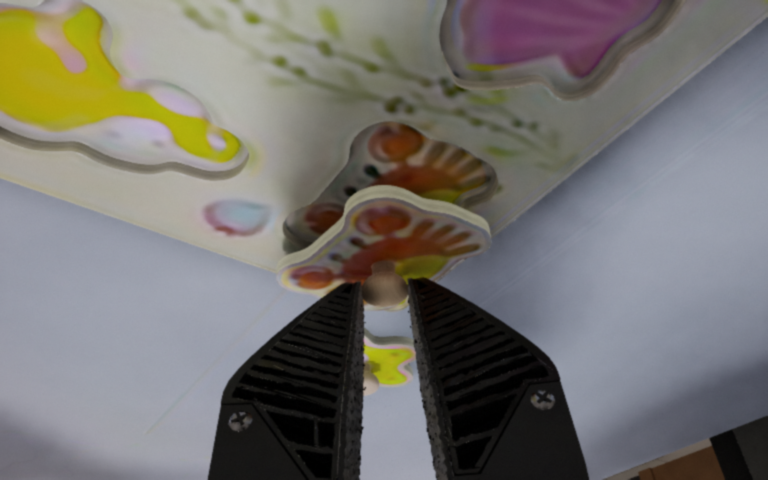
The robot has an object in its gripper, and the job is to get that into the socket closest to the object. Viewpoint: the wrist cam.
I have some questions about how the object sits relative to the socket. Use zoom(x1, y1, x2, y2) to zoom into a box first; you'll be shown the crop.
zoom(190, 0, 620, 430)
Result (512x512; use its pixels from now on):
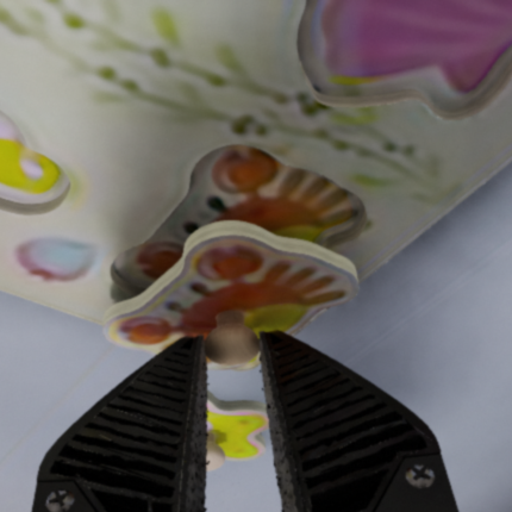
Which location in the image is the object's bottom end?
(224, 299)
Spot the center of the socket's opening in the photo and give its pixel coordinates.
(233, 248)
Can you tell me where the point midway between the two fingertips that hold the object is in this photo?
(232, 344)
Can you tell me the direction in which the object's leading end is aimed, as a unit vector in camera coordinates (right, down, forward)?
[-0.05, -0.85, 0.52]
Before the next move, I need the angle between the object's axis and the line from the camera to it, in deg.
59
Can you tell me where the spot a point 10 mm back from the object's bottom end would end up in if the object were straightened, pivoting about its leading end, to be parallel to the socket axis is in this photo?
(225, 333)
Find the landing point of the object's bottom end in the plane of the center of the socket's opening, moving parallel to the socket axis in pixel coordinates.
(222, 269)
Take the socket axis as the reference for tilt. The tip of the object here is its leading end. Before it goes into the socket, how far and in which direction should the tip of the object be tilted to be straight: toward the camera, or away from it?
8° away from the camera
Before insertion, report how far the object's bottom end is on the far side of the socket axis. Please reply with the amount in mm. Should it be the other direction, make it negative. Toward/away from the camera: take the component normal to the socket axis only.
7.3
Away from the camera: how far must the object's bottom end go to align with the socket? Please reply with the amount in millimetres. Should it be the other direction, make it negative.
-7.3
